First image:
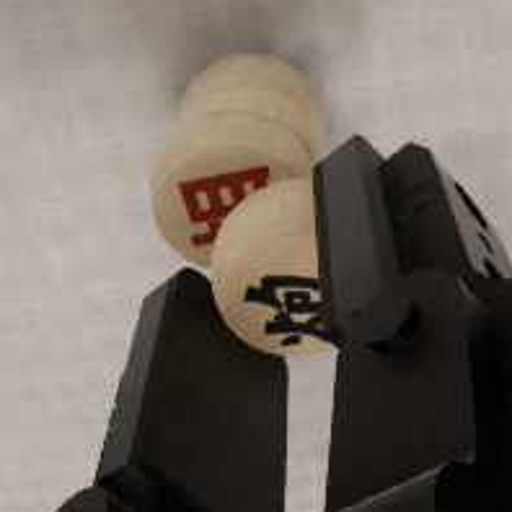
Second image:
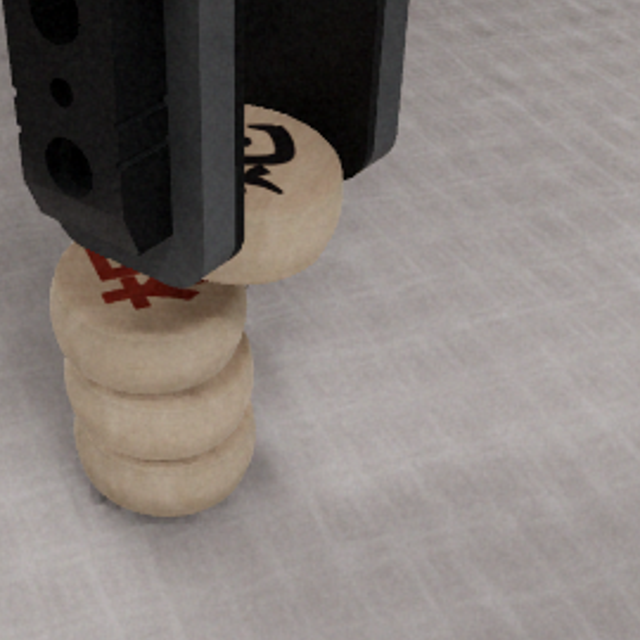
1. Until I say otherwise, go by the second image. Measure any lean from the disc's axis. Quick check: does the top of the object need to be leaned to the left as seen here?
Yes.
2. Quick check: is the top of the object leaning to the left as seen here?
No.
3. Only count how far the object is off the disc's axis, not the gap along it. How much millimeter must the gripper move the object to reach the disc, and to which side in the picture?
9.2 mm to the left
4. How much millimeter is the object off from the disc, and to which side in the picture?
9.2 mm to the right
